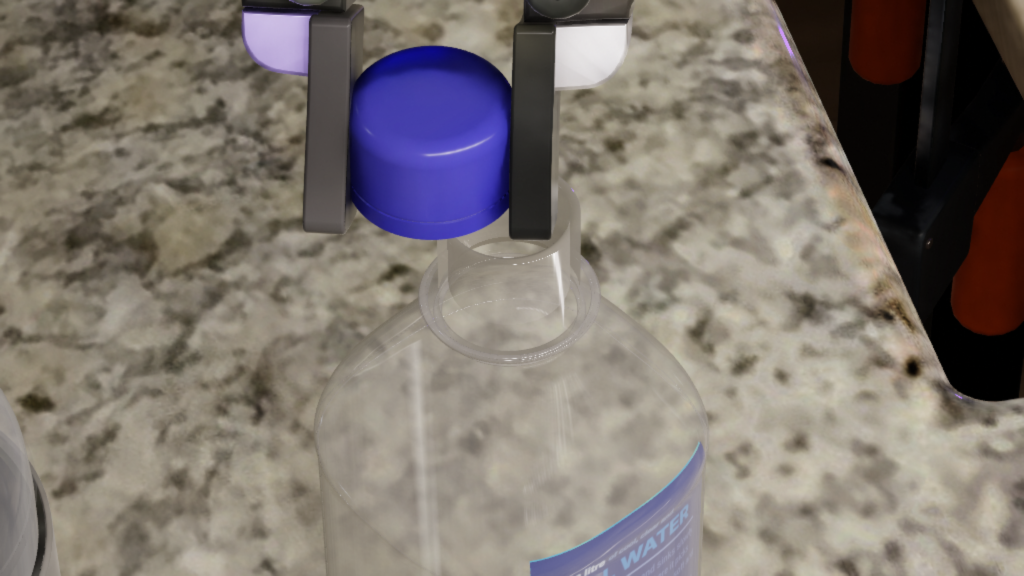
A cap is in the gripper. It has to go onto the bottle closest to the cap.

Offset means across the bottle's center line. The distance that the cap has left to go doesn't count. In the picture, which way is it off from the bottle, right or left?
left
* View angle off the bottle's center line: 45°
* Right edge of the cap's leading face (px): (520, 176)
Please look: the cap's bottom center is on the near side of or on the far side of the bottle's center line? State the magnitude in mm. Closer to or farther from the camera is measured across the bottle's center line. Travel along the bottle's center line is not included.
Near side, 1.0 mm
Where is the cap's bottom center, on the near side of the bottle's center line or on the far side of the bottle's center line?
Near side
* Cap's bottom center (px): (433, 178)
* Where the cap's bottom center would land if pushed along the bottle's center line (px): (435, 218)
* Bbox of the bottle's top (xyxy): [436, 161, 581, 265]
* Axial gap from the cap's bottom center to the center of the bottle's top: 9.8 mm
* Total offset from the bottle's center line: 12.8 mm
